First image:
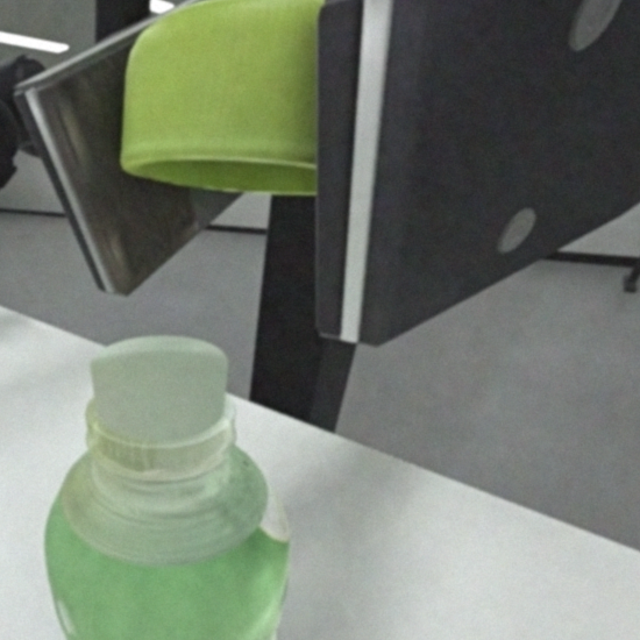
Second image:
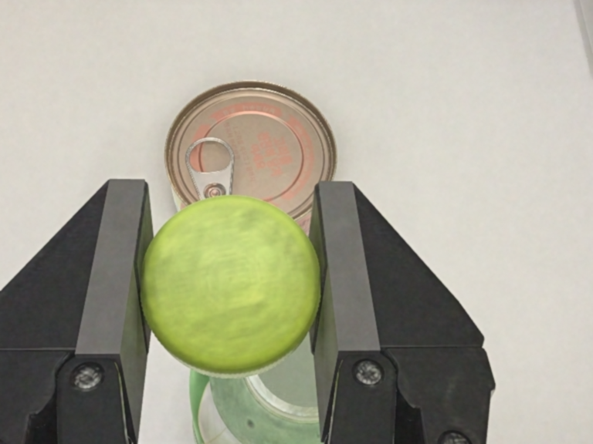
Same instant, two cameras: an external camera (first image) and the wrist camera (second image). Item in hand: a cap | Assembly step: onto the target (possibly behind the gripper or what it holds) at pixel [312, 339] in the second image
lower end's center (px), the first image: (245, 179)
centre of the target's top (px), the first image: (158, 359)
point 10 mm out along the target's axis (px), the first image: (157, 307)
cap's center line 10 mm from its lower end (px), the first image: (261, 76)
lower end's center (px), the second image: (232, 290)
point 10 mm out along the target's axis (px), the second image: (316, 326)
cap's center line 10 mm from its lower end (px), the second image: (231, 281)
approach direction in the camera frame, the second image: [-0.06, 0.40, 0.91]
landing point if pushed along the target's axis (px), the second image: (234, 332)
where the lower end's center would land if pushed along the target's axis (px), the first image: (228, 388)

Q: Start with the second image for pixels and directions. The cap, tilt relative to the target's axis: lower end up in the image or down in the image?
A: up

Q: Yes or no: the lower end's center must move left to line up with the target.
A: no

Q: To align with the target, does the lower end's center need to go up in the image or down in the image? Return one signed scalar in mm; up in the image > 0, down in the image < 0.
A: -1

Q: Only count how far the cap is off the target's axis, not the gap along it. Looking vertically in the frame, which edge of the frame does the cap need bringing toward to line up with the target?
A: The bottom edge

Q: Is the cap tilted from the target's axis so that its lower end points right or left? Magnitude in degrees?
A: 0°
